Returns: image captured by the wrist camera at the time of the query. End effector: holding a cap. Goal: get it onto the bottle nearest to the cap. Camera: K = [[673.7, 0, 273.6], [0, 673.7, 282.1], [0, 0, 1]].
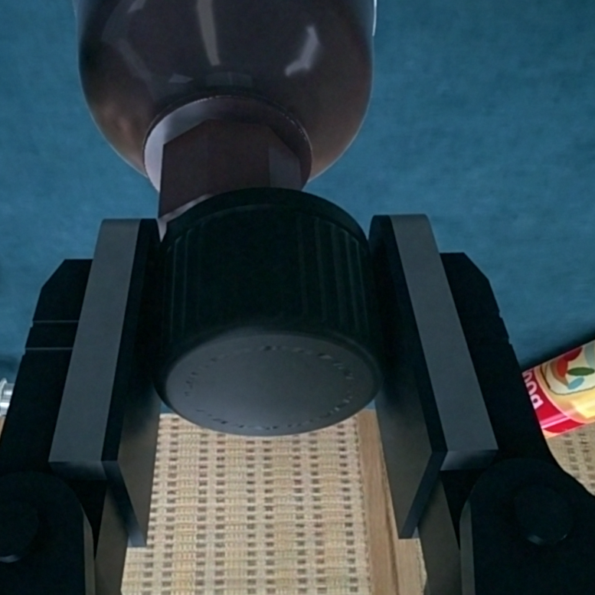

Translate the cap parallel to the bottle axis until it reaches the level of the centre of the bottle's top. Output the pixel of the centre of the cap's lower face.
[263, 199]
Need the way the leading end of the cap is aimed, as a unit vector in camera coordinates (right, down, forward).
[-0.04, -0.80, 0.59]
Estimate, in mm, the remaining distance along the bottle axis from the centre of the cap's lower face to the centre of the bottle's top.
12.0 mm
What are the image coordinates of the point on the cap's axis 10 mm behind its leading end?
[267, 324]
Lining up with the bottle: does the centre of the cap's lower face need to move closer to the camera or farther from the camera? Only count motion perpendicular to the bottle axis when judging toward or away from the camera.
farther
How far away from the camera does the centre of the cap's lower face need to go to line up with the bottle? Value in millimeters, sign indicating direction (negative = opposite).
11.3
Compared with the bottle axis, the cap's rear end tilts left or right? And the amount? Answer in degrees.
1° right
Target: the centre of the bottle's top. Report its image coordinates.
[228, 244]
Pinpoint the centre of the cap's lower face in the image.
[264, 264]
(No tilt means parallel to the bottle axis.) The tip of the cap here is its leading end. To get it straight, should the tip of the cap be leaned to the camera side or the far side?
Lean it 3° to the camera side.
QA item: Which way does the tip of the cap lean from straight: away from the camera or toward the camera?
The tip leans 3° away from the camera.
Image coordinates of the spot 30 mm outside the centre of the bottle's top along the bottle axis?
[227, 417]
